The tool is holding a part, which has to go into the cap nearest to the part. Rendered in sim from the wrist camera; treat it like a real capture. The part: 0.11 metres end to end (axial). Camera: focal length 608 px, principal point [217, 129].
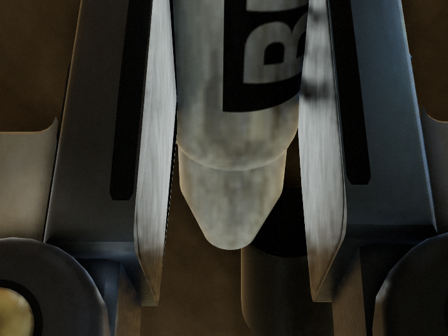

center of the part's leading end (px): [229, 228]
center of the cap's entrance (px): [288, 221]
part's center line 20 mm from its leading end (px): [233, 124]
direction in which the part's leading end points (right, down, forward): [-0.01, 0.78, 0.63]
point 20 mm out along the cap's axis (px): [283, 125]
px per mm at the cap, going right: 6.3
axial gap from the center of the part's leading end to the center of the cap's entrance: 4.5 mm
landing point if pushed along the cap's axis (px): [232, 247]
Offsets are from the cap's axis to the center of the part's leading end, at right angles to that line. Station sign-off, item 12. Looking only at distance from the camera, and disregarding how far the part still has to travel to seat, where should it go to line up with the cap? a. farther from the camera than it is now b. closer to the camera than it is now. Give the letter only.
a
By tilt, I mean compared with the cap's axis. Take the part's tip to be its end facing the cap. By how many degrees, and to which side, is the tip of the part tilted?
7° to the left
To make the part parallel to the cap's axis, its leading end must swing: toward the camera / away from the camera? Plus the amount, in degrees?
away, 1 degree
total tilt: 7 degrees
